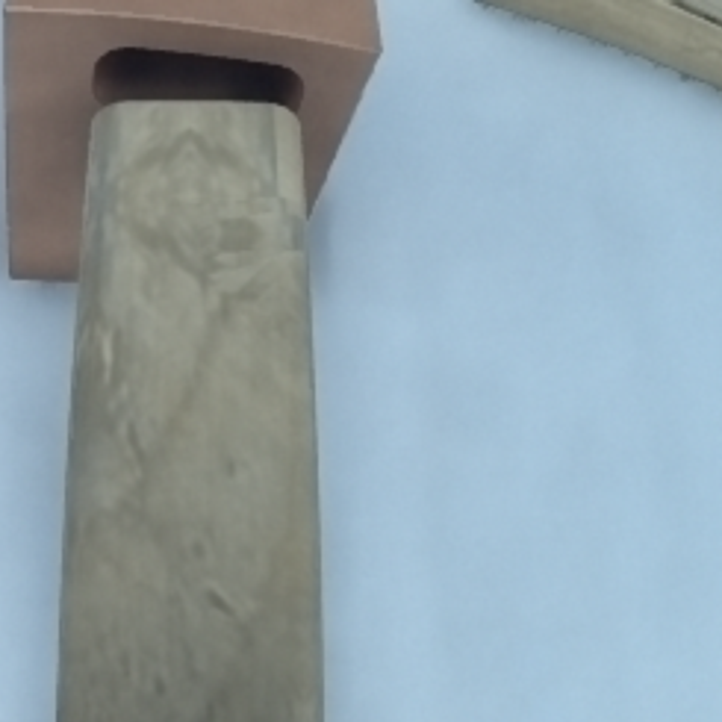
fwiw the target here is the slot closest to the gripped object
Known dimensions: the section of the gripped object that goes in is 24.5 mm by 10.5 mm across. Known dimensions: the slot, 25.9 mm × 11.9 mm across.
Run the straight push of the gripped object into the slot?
Not yet. Twist the gripped object 8° clockwise, as seen from its tail end. Then slide it straight in.
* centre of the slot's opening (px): (197, 87)
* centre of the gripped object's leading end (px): (195, 126)
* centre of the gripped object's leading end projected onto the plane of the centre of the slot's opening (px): (197, 86)
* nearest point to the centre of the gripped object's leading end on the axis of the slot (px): (196, 127)
